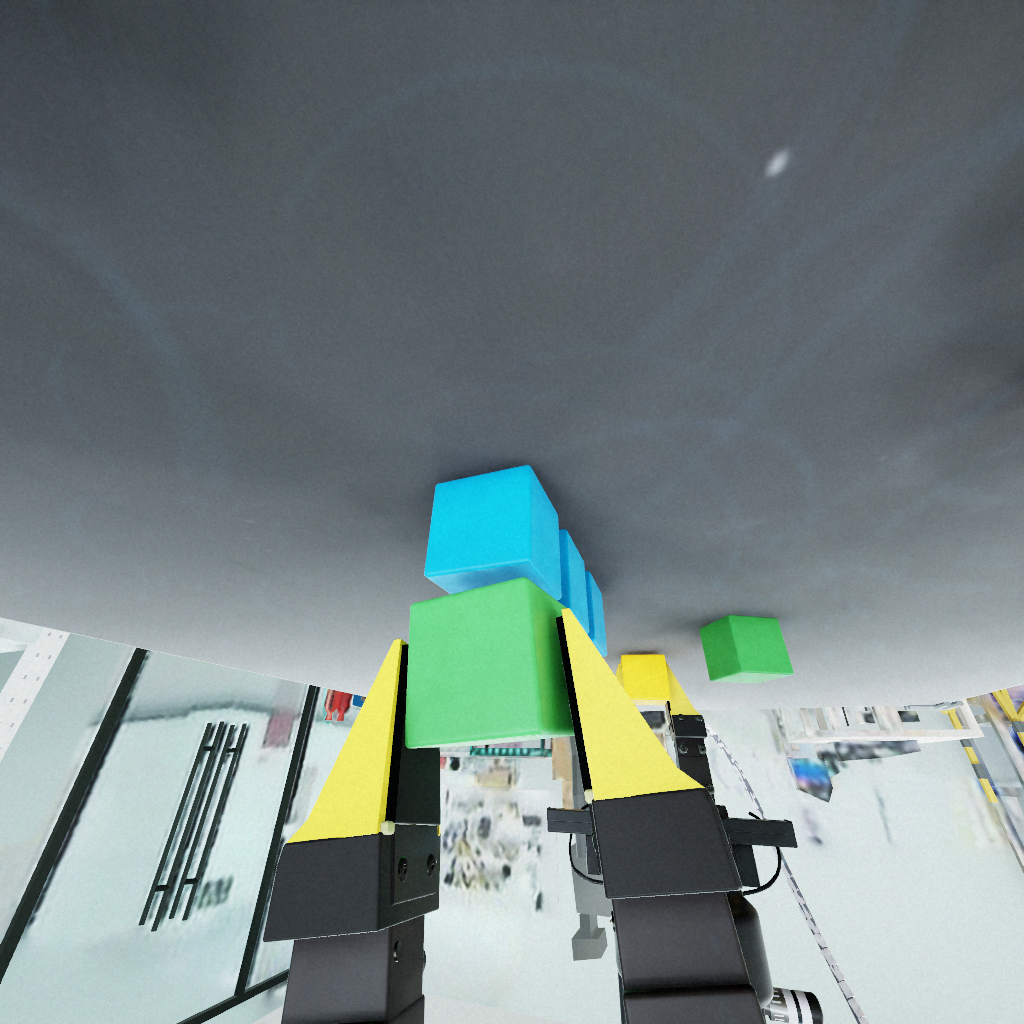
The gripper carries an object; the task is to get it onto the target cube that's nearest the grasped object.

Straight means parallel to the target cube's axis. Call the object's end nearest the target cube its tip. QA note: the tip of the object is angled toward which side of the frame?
Left
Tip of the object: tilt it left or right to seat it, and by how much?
Right by 5°
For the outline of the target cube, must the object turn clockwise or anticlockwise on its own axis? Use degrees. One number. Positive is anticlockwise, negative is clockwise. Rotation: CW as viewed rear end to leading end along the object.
-4
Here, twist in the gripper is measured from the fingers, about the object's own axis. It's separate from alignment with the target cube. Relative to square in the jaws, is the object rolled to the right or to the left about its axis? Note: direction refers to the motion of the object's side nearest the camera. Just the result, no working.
left
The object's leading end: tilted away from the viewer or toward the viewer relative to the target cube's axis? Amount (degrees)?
1° toward
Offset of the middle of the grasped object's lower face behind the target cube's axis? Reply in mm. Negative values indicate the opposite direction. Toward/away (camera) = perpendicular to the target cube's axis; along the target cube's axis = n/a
-10.3
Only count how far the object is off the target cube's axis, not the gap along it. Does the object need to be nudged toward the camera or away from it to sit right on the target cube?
Away from it
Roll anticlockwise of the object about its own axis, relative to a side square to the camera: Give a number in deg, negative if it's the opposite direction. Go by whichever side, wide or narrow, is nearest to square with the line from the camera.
26
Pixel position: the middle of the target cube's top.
(496, 589)
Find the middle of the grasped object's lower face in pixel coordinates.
(494, 605)
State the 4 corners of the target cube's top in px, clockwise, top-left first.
(421, 576), (530, 561), (563, 600), (470, 610)
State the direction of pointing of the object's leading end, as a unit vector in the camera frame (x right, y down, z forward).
[-0.08, -0.87, 0.49]
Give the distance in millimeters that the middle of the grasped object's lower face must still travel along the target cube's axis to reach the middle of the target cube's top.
8.1 mm
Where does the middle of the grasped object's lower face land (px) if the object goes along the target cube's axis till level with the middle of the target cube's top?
(496, 575)
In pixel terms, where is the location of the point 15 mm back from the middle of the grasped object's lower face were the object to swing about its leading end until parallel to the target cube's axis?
(492, 668)
